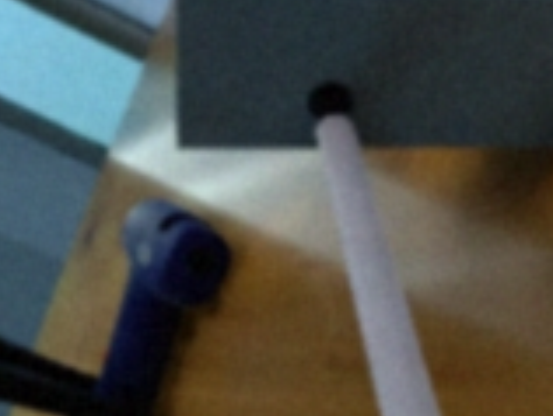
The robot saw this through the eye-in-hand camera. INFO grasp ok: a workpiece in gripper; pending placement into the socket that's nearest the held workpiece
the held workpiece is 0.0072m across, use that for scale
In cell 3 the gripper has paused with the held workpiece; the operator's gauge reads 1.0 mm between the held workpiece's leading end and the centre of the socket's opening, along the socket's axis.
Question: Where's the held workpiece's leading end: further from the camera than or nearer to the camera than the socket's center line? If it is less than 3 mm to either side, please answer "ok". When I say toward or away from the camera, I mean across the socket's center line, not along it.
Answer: further
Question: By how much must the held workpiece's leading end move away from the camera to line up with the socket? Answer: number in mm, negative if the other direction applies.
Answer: -6
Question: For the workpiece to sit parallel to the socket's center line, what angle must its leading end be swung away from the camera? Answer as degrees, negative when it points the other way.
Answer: -0.9
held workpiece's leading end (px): (334, 129)
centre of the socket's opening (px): (330, 102)
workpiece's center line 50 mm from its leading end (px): (378, 293)
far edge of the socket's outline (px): (335, 121)
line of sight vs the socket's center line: 30.0°
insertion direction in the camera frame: [-0.12, -0.45, 0.88]
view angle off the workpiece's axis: 30.7°
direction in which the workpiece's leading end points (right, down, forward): [-0.13, -0.44, 0.89]
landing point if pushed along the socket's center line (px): (333, 127)
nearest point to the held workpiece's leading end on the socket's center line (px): (330, 105)
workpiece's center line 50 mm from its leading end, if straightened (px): (377, 297)
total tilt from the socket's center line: 1.0°
